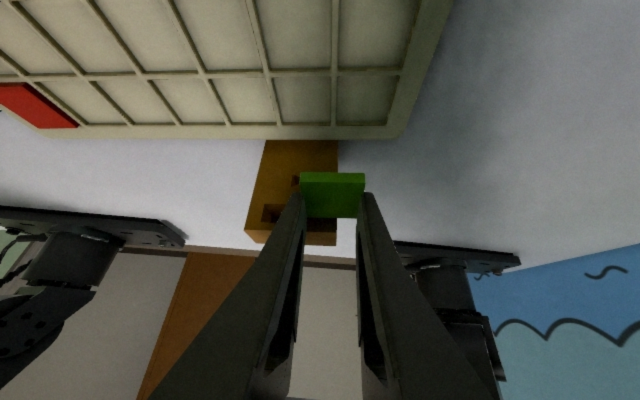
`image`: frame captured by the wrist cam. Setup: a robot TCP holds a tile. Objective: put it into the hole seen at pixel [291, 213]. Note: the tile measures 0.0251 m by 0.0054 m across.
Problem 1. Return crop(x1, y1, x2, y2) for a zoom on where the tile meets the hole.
crop(220, 50, 490, 320)
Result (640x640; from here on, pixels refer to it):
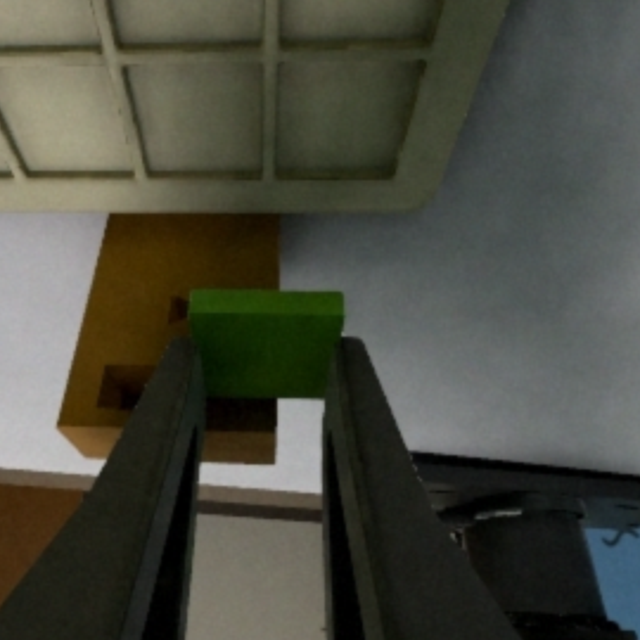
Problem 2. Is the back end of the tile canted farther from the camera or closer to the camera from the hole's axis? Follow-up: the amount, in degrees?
farther, 7°
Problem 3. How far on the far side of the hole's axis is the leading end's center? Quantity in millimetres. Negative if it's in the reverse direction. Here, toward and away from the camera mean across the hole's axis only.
-6.3
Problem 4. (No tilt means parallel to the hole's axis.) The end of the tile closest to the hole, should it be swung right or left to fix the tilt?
It should be swung right.
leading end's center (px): [264, 387]
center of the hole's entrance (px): [170, 387]
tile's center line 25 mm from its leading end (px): [266, 301]
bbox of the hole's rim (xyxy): [95, 364, 243, 412]
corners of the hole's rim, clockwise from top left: [105, 364], [243, 367], [240, 412], [95, 408]
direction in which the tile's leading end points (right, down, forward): [0.03, 0.60, 0.80]
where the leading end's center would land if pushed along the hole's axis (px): [264, 396]
